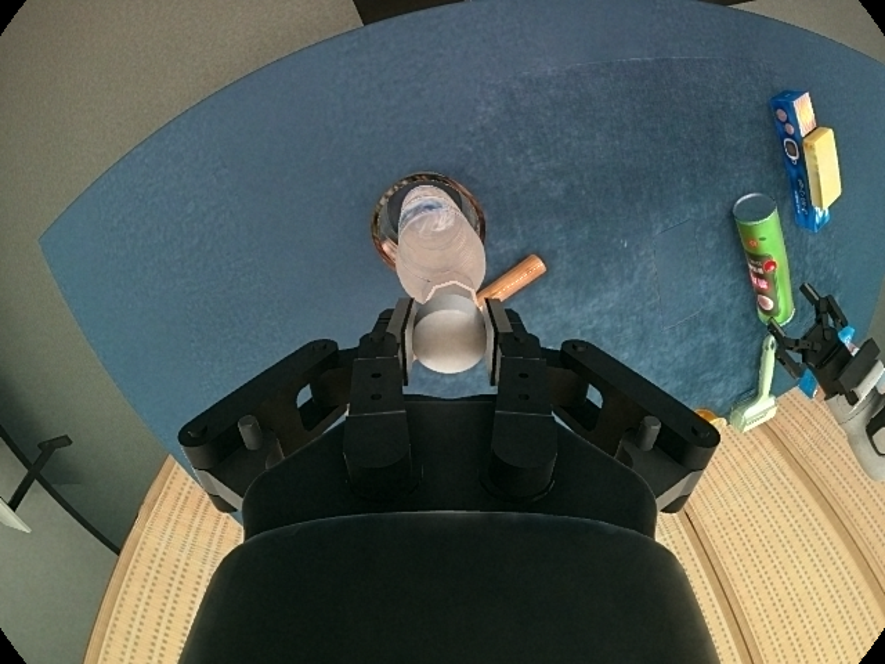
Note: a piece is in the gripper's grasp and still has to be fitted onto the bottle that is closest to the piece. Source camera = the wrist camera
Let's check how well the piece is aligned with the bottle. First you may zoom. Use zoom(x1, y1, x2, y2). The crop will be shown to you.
zoom(360, 230, 500, 370)
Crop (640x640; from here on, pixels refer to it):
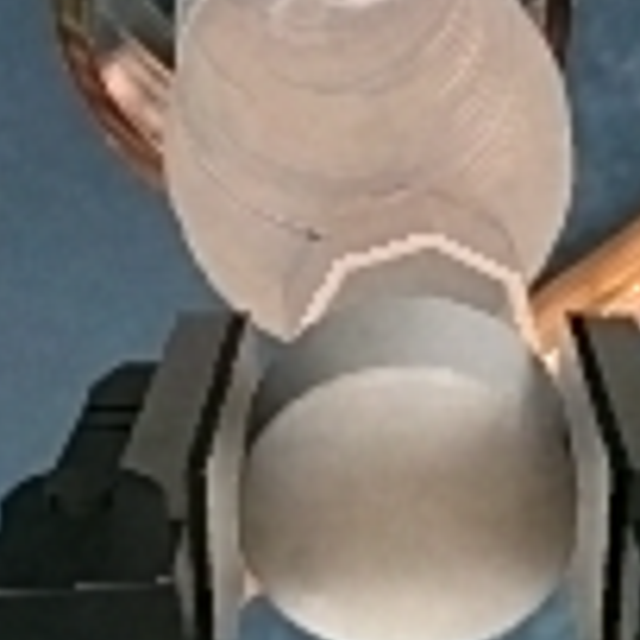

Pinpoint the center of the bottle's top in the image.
(417,350)

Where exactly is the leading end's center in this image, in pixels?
(407,442)

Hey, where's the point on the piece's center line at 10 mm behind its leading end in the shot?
(407,500)

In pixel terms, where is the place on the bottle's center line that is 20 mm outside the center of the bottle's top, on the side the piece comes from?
(440,451)

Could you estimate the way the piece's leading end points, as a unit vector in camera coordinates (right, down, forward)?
[0.01, -0.53, 0.85]

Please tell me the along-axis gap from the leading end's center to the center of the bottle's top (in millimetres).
9.8 mm

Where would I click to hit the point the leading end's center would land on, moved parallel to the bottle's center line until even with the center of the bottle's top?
(397,393)

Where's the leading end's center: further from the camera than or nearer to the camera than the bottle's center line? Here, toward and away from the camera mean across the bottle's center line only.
Further

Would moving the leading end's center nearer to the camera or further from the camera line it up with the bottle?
Nearer

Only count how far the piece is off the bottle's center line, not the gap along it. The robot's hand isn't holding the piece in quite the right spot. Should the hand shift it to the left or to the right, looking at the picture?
It should shift it to the right.

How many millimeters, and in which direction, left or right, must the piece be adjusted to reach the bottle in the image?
2.8 mm, right

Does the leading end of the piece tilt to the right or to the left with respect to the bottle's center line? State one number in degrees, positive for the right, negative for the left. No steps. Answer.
6

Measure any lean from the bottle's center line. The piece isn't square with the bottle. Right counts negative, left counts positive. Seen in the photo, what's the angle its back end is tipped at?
6°

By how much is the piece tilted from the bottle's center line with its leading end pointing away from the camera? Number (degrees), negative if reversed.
-1
